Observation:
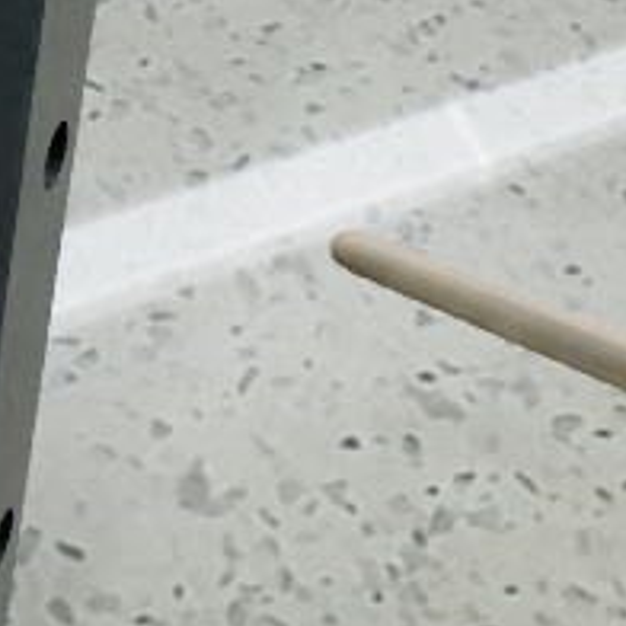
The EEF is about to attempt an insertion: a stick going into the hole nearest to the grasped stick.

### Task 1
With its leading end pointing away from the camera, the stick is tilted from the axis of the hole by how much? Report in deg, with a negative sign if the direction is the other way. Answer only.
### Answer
5
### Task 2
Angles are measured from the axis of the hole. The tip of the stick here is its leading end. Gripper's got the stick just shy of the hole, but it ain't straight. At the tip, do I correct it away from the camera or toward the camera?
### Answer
Toward
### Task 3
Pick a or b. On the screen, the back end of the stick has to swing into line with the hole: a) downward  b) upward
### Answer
b
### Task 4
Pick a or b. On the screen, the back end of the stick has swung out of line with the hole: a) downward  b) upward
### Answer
a
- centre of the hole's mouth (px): (55, 155)
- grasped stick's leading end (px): (332, 241)
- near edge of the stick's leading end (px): (328, 240)
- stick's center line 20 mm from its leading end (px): (551, 331)
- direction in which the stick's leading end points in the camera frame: [-0.92, -0.38, 0.00]
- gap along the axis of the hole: 23.6 mm
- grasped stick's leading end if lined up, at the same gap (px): (333, 231)
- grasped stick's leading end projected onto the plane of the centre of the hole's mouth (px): (56, 165)
